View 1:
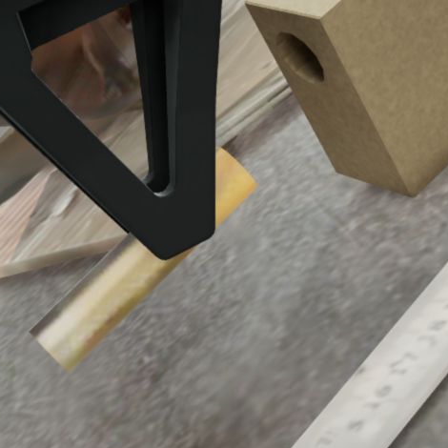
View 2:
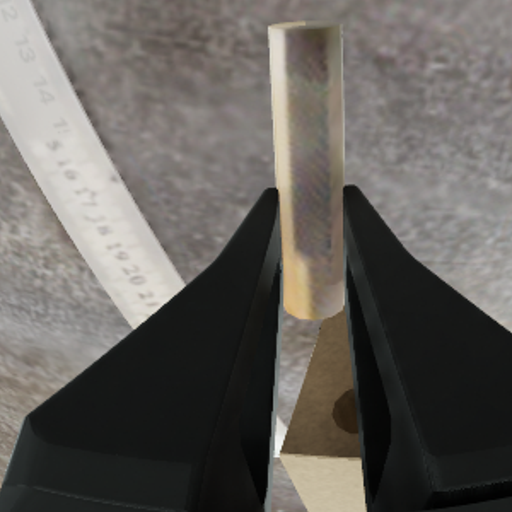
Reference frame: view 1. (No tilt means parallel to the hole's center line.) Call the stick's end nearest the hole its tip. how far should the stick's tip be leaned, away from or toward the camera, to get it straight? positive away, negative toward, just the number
+12°

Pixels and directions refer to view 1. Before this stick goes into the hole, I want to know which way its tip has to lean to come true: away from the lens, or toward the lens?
Away from the lens

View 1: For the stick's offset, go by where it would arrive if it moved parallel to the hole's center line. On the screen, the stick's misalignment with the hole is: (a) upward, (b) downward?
(b) downward

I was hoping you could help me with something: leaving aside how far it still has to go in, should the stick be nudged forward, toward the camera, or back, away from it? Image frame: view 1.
back

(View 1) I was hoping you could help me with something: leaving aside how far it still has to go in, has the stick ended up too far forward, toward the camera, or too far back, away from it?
forward

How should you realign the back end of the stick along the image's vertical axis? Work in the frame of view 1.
Tilt it up

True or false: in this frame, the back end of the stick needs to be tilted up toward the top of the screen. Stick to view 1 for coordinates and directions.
True

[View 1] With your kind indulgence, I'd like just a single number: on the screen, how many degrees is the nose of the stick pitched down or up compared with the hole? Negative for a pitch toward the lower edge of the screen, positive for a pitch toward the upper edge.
+3°
